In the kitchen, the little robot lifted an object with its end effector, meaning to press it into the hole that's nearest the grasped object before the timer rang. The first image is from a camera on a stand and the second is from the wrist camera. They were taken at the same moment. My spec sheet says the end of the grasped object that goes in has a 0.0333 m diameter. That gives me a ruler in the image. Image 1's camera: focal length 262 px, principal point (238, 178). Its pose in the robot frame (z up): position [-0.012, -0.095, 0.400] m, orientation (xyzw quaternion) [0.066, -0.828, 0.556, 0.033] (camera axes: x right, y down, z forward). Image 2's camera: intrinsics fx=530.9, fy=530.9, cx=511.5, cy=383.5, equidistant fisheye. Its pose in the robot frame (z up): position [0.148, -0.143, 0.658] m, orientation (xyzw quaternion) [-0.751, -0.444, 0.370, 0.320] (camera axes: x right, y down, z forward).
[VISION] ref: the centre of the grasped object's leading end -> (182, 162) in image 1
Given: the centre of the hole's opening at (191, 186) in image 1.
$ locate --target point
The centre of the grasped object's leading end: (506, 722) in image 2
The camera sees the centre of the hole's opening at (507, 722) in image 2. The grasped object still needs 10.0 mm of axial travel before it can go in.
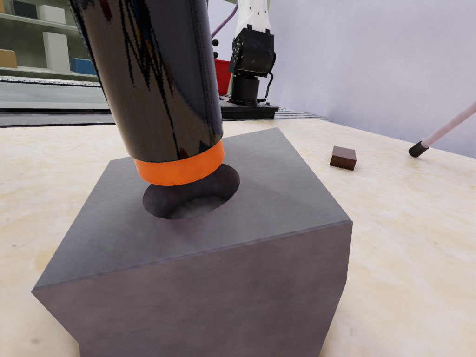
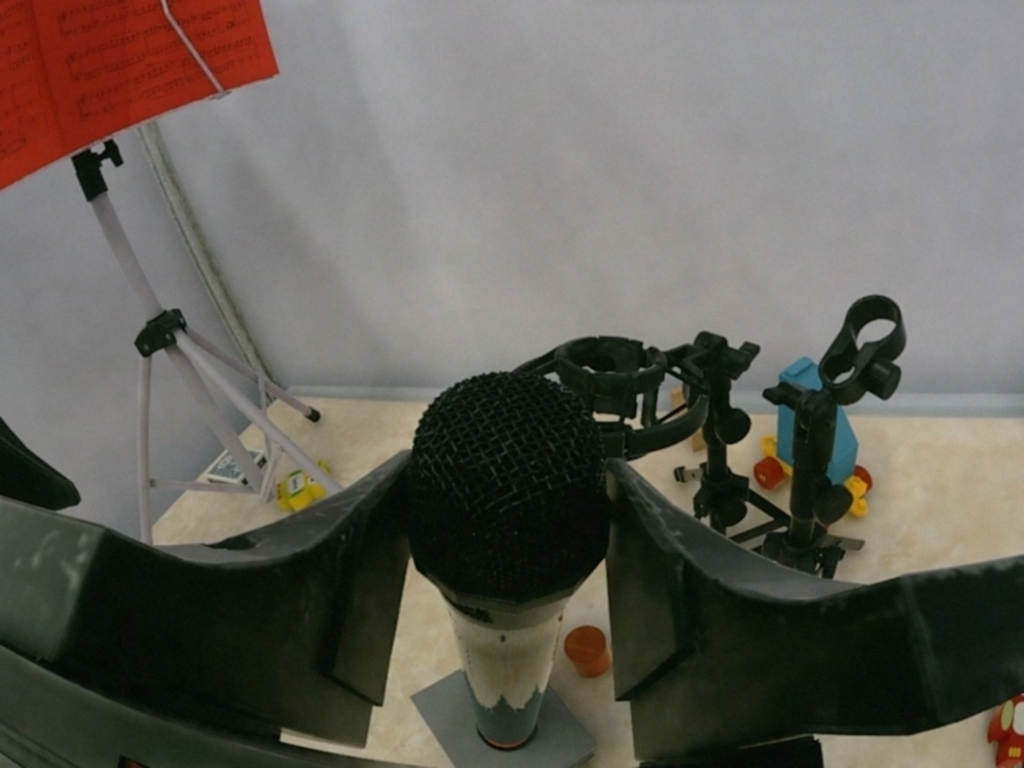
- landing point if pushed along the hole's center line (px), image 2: (506, 725)
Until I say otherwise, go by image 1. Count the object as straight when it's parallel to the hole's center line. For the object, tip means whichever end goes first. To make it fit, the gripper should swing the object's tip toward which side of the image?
Right
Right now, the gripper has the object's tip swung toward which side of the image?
Left
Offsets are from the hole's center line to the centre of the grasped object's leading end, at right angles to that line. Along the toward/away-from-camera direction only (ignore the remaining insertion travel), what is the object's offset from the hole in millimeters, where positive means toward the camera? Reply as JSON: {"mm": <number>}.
{"mm": -1.6}
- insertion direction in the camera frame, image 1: [0.15, 0.84, 0.53]
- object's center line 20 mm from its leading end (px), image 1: (168, 109)
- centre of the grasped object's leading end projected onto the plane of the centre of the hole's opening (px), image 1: (189, 184)
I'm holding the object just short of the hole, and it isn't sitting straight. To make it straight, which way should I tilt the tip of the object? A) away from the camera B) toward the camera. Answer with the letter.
B
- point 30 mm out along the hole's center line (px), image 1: (169, 109)
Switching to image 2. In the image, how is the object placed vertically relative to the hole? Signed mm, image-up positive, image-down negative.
-1.6 mm
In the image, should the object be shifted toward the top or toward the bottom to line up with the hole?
Toward the top
